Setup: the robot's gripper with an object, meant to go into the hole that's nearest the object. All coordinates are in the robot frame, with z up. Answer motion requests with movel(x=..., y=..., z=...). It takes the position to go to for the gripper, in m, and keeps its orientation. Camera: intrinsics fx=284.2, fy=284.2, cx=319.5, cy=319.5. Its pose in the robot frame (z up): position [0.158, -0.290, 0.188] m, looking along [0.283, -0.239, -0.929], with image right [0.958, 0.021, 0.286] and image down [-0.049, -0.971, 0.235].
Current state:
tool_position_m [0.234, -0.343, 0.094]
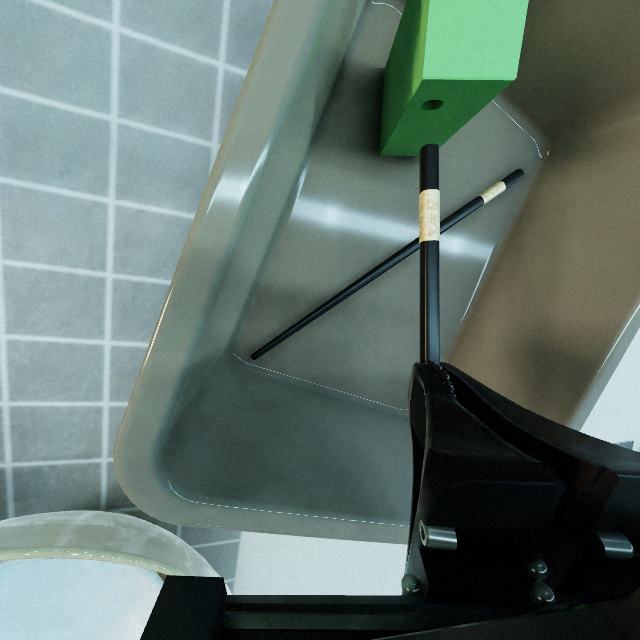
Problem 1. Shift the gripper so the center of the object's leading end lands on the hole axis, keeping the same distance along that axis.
movel(x=0.236, y=-0.343, z=0.090)
